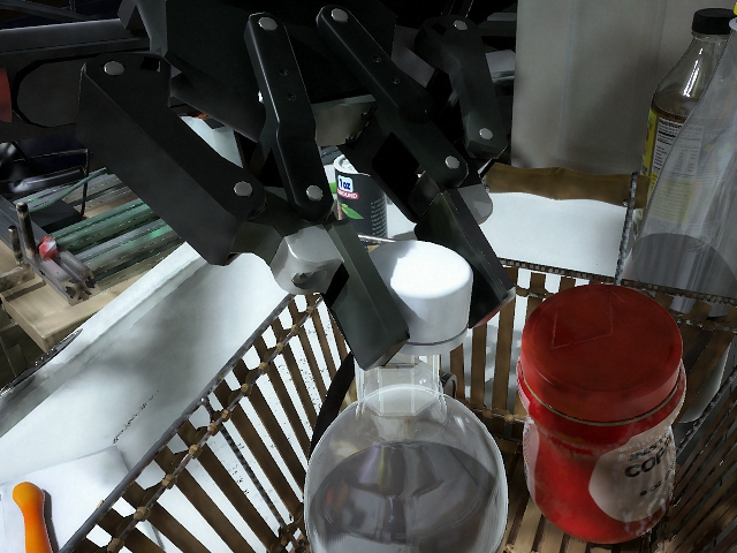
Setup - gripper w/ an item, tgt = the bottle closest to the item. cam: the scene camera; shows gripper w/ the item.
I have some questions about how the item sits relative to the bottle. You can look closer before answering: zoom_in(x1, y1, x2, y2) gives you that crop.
zoom_in(310, 220, 510, 420)
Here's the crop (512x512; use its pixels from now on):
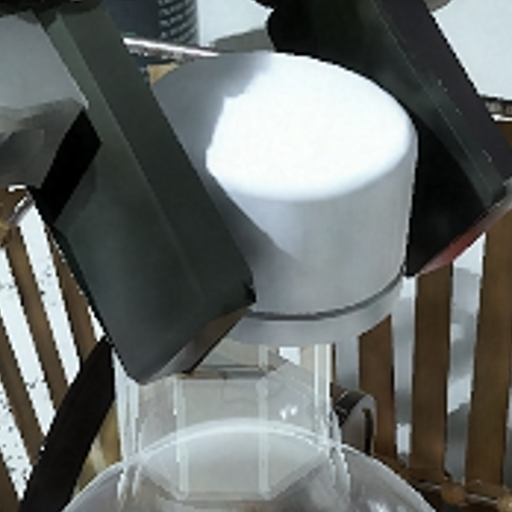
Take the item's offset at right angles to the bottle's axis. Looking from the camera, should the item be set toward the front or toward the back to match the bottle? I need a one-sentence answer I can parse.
It should be set toward the front.
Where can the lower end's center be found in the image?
(263, 265)
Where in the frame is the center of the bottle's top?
(222, 318)
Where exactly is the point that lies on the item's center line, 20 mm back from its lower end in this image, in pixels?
(281, 115)
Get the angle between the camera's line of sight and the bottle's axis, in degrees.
52°
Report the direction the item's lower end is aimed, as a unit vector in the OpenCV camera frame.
[-0.07, 0.85, 0.52]
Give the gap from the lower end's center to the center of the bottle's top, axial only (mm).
6.7 mm
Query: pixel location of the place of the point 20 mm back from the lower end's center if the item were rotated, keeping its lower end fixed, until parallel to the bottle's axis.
(258, 117)
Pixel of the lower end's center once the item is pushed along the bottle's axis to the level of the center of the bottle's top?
(264, 312)
